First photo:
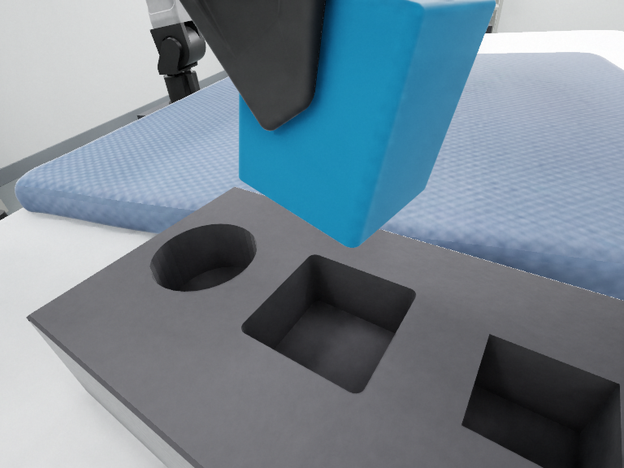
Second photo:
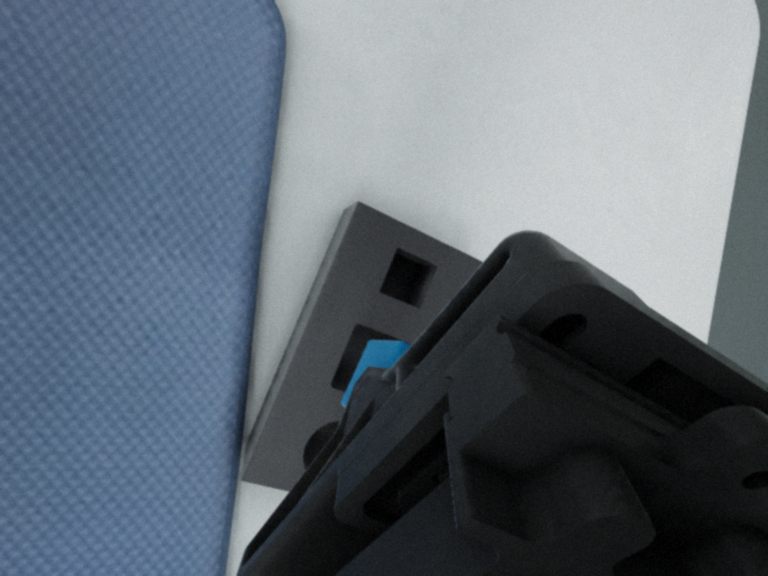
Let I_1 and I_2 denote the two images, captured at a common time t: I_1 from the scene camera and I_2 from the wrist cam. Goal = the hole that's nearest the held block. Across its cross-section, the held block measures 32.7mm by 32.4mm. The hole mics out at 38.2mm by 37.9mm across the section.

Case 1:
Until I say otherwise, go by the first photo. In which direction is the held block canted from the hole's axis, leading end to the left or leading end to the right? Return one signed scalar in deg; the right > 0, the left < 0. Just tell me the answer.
-11.2
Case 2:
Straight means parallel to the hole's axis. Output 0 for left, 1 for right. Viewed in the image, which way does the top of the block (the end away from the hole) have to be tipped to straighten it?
0
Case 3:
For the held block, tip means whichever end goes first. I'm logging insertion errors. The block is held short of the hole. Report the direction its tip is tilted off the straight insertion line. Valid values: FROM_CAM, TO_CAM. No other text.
FROM_CAM
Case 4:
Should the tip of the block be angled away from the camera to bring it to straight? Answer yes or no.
no
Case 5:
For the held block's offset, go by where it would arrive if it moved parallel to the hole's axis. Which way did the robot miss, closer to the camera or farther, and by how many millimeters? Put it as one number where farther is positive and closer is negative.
+4.3 mm
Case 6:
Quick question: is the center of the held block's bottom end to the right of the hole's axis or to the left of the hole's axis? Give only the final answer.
right
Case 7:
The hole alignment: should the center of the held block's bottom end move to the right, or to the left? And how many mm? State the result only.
2.5 mm left
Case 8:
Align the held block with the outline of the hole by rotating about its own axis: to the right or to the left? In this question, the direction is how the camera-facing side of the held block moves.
right
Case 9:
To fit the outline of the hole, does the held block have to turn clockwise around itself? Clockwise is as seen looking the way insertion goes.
no
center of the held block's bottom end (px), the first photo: (335, 182)
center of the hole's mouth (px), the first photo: (331, 309)
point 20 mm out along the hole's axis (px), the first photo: (328, 256)
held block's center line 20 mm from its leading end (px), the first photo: (352, 96)
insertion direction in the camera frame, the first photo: [0.07, 0.81, 0.59]
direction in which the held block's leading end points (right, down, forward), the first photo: [-0.13, 0.74, 0.66]
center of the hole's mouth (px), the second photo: (373, 365)
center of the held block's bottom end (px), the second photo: (385, 385)
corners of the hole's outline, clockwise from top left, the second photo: (356, 322), (415, 345), (390, 406), (329, 386)
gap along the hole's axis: 38.5 mm
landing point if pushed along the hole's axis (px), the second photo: (365, 363)
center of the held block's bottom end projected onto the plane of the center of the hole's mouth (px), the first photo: (339, 298)
